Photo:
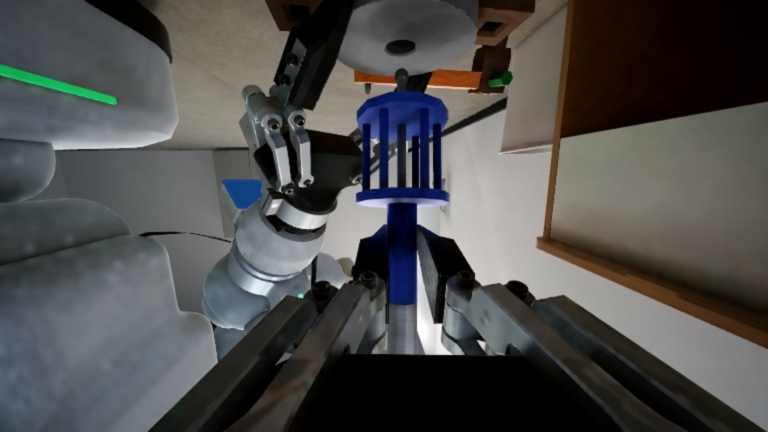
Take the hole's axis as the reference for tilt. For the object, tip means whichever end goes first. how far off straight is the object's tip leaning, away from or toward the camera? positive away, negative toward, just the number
+13.5°
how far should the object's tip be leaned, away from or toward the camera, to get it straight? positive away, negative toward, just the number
-13.5°
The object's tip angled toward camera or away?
away
